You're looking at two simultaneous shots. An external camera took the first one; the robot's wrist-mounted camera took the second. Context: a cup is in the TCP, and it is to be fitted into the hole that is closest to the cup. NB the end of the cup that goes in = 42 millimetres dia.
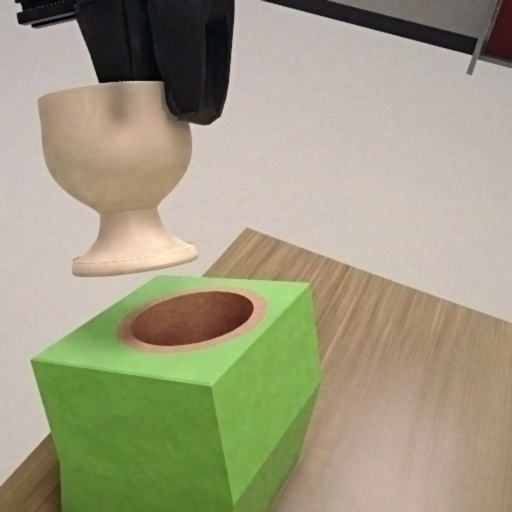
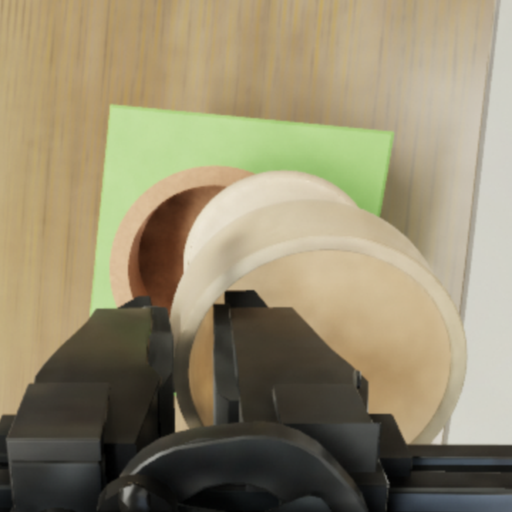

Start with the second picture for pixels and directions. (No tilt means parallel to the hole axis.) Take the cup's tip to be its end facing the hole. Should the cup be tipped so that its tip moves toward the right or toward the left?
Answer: Its tip should move toward the right.
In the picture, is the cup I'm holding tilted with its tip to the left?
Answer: Yes
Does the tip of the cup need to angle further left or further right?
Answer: Further right
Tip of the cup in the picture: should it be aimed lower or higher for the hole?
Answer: lower
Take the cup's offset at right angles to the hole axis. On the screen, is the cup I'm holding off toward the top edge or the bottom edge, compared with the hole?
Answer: top
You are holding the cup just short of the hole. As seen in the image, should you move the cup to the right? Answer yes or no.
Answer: No
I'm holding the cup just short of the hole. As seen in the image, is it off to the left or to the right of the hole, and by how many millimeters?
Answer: To the right, 14.6 mm
